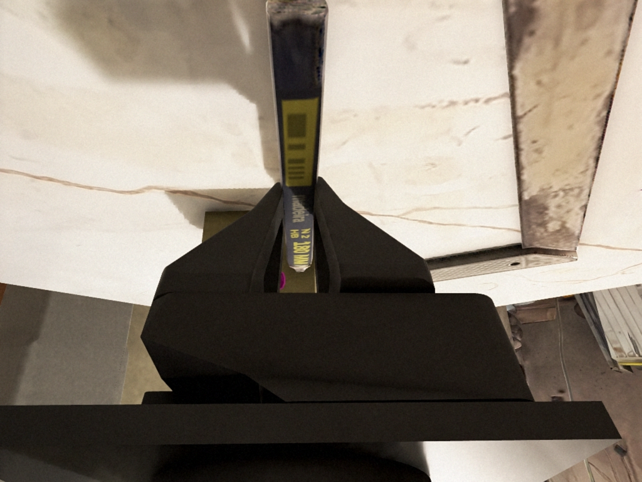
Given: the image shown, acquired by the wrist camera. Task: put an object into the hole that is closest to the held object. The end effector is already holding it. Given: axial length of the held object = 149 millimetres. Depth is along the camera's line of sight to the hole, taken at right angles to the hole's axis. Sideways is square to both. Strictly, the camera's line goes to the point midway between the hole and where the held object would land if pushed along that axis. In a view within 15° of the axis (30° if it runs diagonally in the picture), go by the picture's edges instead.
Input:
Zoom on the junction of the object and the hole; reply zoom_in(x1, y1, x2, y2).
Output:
zoom_in(230, 160, 380, 310)
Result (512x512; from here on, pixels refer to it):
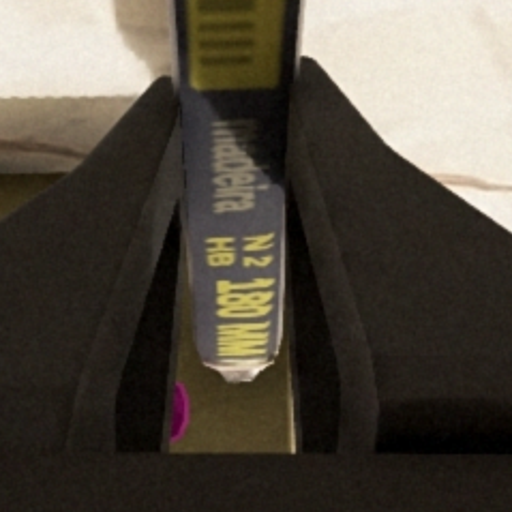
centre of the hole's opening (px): (136, 411)
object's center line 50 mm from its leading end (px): (238, 233)
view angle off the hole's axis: 19°
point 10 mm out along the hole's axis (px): (127, 394)
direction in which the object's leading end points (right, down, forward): [-0.05, 0.45, 0.89]
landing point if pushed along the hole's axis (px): (243, 393)
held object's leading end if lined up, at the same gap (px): (128, 397)

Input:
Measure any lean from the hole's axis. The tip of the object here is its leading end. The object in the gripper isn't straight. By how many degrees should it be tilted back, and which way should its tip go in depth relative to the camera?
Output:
2°, tip away from the camera

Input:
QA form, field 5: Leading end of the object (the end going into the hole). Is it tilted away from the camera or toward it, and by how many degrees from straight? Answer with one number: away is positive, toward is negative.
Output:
-2°

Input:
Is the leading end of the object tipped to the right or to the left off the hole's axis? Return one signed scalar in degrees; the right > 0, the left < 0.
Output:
-6

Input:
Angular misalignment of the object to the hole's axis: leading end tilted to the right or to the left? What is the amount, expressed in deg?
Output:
left, 6°

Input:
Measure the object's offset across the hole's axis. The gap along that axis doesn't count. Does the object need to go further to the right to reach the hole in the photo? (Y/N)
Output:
N
